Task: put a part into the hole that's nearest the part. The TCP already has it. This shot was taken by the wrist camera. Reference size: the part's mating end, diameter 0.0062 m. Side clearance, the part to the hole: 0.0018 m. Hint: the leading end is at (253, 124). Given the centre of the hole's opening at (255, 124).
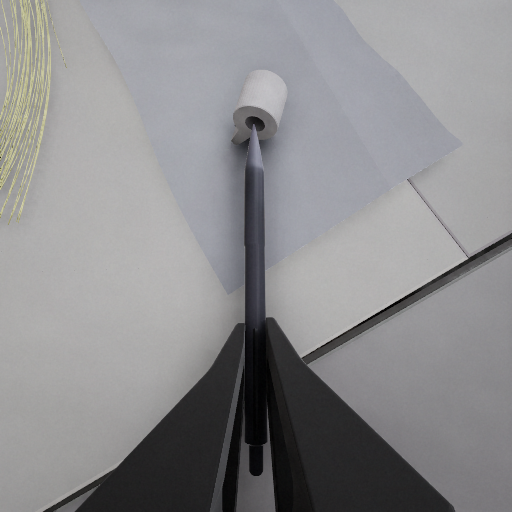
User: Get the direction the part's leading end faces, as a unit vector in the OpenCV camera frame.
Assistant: [-0.01, -0.96, 0.27]
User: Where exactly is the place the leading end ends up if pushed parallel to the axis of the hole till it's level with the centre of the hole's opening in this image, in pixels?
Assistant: (254, 121)
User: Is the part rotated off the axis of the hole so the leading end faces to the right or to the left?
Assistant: left
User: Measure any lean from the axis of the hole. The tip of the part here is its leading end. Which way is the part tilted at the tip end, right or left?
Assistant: Left
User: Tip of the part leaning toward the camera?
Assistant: No
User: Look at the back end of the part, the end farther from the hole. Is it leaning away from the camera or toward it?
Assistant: Toward it
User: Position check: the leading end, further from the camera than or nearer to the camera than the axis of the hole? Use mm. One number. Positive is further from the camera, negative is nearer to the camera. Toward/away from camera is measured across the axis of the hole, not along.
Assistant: -2
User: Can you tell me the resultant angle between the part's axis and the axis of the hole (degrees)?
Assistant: 15
